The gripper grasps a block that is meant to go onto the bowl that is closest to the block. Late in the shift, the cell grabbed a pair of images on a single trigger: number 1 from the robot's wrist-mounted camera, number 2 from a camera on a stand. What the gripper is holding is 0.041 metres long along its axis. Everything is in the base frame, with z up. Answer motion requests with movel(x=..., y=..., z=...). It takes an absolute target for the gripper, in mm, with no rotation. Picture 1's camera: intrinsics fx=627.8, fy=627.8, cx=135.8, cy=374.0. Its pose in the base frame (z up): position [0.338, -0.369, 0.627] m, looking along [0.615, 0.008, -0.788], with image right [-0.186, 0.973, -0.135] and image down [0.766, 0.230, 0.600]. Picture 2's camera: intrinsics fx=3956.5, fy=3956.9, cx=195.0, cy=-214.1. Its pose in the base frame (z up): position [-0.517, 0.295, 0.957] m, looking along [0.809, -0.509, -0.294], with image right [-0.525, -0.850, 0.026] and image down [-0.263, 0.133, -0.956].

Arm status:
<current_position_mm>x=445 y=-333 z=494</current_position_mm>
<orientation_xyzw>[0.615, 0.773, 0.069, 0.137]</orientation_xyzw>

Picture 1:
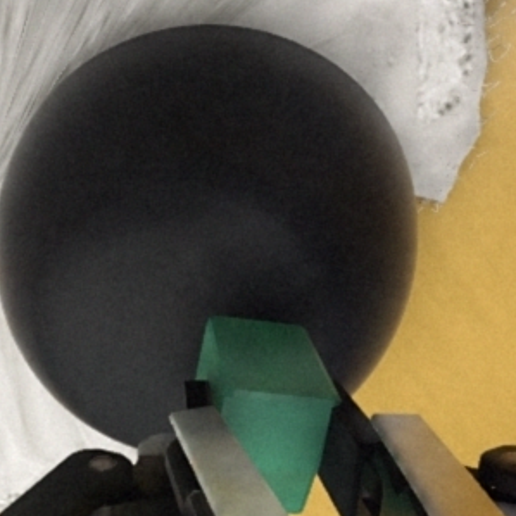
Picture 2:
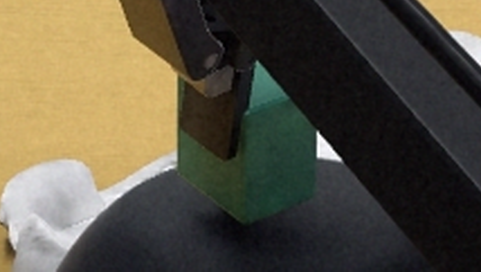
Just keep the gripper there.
movel(x=445, y=-333, z=494)
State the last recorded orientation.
[0.615, 0.773, 0.069, 0.137]
